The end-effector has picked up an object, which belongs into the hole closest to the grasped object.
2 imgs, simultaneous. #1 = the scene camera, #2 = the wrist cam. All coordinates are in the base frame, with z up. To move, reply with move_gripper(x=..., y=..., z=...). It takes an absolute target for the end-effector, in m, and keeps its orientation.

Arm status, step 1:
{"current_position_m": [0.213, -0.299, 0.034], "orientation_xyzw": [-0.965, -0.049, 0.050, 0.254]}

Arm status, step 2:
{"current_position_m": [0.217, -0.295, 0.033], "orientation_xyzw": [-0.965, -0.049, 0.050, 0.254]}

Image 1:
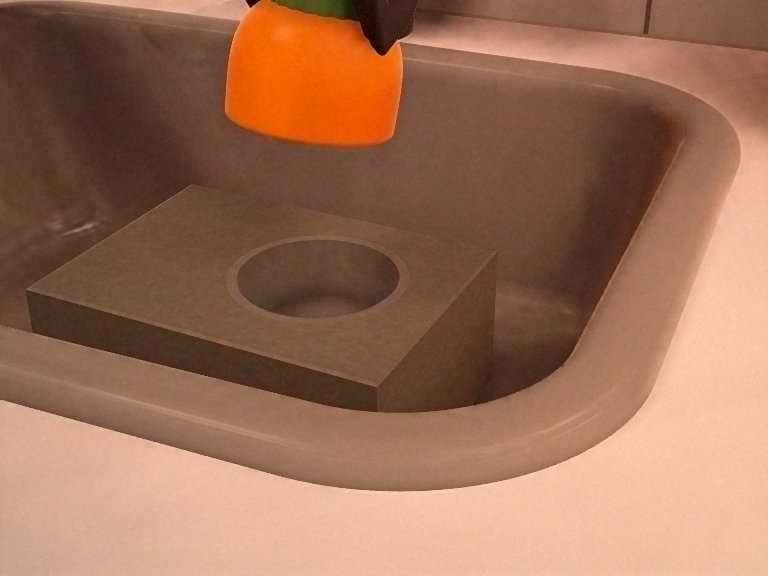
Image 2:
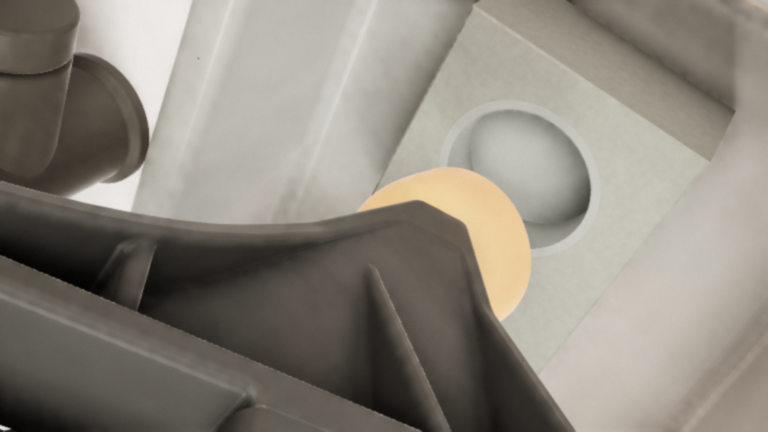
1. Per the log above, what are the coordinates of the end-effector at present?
[0.217, -0.295, 0.033]
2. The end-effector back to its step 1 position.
move_gripper(x=0.213, y=-0.299, z=0.034)
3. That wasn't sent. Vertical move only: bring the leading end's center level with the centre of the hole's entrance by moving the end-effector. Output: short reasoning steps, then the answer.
Now at [0.217, -0.295, 0.033]
Move by [0.000, 0.000, -0.038]
x: 0.217 + 0.000 = 0.217
y: -0.295 + 0.000 = -0.295
z: 0.033 - 0.038 = -0.005
=> move_gripper(x=0.217, y=-0.295, z=-0.005)
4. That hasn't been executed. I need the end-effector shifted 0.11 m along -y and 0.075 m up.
move_gripper(x=0.217, y=-0.405, z=0.108)
